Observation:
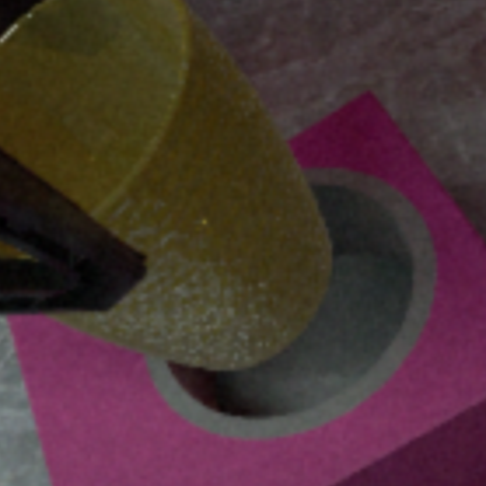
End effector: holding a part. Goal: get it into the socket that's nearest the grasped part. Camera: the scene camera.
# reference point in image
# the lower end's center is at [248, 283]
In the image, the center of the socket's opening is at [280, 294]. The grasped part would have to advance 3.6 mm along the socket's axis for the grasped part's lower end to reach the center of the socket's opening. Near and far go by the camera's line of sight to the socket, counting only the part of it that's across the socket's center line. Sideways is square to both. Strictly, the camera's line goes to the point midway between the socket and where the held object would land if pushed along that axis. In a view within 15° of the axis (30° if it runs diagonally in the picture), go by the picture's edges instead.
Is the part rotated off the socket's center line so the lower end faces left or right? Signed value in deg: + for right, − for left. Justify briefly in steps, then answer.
Lower end at [248, 283]
50 mm back along its center line: [132, 186]
If it were straight, that would be at [160, 168]
The difference has a component of 33.0 px left
At about 4.44 px/mm, that's 33.0 / 4.44 = 7.4 mm
Its upper end leans asin(7.4 / 50) = 9° that way, so its lower end points right
Answer: 9
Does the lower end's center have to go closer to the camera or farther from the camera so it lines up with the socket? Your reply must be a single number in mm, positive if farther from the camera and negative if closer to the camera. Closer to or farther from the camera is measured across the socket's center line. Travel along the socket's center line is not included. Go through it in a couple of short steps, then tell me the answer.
Lower end at [248, 283], socket at [280, 294]
Gap along the axis ≈ 3.6 mm
Pushed straight in, it lands at [254, 291]
Its miss has a component of 18.5 px farther from the camera
Scale that way ≈ 2.94 px/mm
Offset = 18.5 / 2.94 = 6.3 mm
Answer: -6.3
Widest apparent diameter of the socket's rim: 273 px
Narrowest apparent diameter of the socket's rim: 211 px
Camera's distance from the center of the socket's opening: 26.5 cm
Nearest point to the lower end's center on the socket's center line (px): [275, 287]
